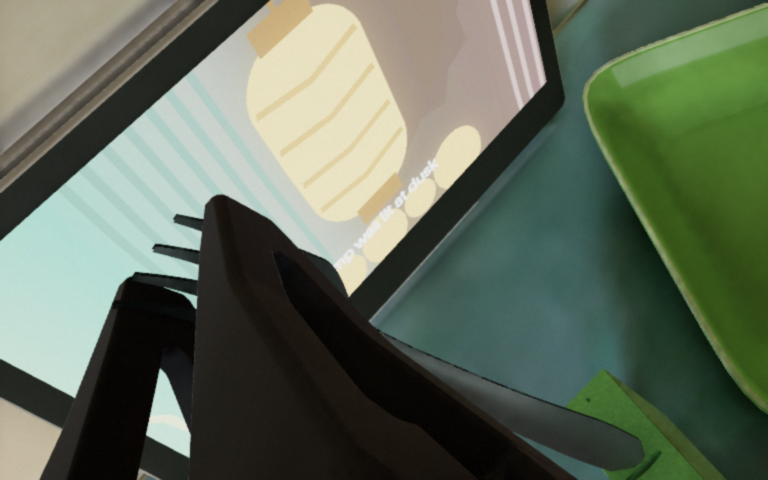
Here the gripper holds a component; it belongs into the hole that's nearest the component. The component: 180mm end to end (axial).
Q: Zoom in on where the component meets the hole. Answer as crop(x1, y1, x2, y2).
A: crop(540, 290, 730, 480)
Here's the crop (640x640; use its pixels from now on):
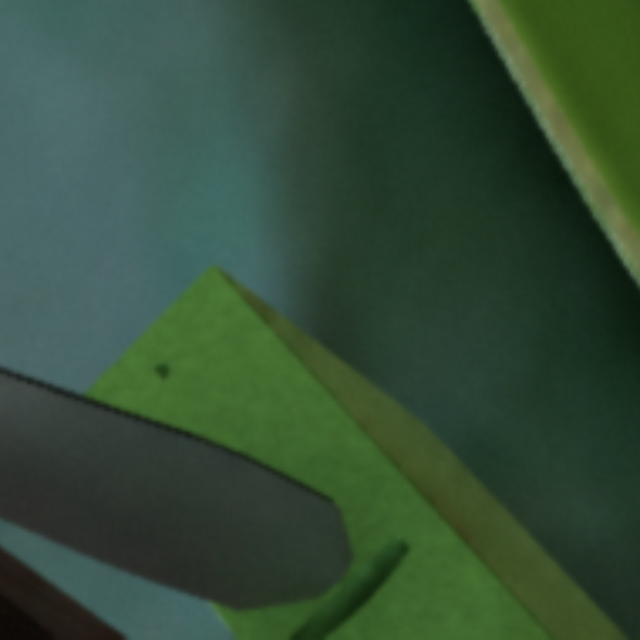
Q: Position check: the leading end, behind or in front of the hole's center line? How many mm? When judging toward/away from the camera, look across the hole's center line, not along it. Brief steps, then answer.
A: Leading end at [331, 577], hole at [350, 597]
Gap along the axis ≈ 13.5 mm
Pushed straight in, it lands at [404, 626]
Its miss has a component of 60.6 px toward the viewer
Scale that way ≈ 9.1 px/mm
Offset = 60.6 / 9.1 = 6.7 mm
=> 6.7 mm in front
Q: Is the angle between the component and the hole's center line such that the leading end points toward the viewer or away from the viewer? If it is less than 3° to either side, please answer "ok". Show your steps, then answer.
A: Leading end at [331, 577]
50 mm back along its center line: [47, 451]
If it were straight, that would be at [22, 367]
The difference has a component of 60.9 px toward the viewer
At about 8.99 px/mm, that's 60.9 / 8.99 = 6.8 mm
Its tail end leans asin(6.8 / 50) = 8° that way, so its leading end points away from the viewer
=> Away
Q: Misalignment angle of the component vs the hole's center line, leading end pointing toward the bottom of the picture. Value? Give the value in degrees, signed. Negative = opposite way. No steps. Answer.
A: -5
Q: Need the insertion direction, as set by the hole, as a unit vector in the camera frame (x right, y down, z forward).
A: [0.71, 0.52, 0.47]
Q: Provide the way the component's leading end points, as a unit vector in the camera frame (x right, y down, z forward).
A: [0.70, 0.40, 0.59]
